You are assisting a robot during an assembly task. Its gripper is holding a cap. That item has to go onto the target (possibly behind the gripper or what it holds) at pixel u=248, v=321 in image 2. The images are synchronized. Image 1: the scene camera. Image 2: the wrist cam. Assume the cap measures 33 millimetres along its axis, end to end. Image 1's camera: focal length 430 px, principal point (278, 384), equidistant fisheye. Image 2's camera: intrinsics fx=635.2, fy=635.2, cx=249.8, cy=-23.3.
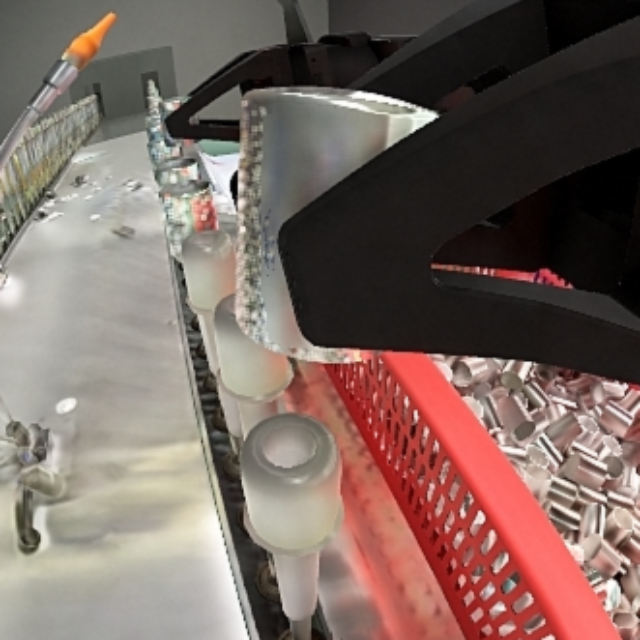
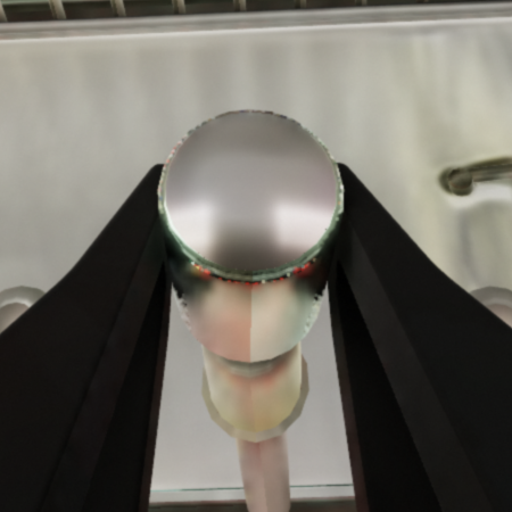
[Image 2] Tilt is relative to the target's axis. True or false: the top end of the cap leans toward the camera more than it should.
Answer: True
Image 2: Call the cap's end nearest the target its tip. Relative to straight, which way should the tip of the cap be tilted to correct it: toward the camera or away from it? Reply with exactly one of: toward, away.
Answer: toward
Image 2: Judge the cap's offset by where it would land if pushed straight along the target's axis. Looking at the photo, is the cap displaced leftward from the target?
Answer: No
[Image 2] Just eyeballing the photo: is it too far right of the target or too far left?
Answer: It's too far right.
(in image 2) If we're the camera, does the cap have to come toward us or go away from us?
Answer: away from us
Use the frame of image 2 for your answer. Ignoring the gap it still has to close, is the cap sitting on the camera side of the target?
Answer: Yes
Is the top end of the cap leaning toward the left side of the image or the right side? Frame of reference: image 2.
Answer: Right side
